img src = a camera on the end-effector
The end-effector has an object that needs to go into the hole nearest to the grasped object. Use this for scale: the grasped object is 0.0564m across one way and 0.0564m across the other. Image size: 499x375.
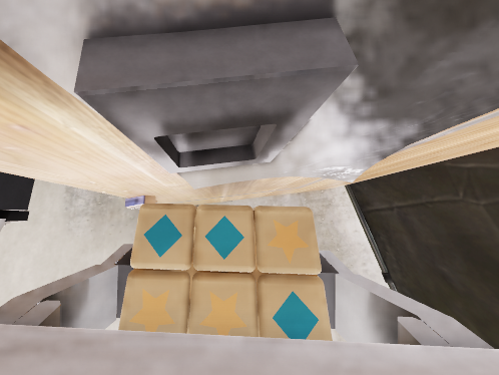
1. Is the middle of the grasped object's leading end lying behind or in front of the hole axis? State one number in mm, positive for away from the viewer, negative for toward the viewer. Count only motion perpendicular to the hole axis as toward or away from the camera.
-17.9
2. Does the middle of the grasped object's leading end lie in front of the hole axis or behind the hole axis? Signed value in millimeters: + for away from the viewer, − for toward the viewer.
-17.9
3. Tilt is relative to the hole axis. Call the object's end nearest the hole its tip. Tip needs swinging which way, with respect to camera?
Toward the camera.
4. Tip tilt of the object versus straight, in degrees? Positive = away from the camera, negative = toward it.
+2°
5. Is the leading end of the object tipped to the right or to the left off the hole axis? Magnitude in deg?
8° right
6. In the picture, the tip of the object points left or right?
right
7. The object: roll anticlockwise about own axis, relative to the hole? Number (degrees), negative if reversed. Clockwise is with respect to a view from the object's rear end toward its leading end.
1
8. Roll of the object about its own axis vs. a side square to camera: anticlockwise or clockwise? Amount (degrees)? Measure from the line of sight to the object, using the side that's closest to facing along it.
0°
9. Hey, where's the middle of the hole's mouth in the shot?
(217, 151)
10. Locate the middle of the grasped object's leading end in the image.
(225, 209)
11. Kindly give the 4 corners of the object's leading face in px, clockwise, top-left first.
(139, 202), (313, 205), (272, 213), (179, 211)
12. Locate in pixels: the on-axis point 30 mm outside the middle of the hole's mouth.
(222, 201)
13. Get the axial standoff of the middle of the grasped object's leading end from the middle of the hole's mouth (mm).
34.9
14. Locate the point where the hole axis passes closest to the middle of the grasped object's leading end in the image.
(224, 210)
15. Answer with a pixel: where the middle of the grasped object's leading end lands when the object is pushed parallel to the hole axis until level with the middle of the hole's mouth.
(216, 139)
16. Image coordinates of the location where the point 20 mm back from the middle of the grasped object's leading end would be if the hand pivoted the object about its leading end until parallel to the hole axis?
(231, 258)
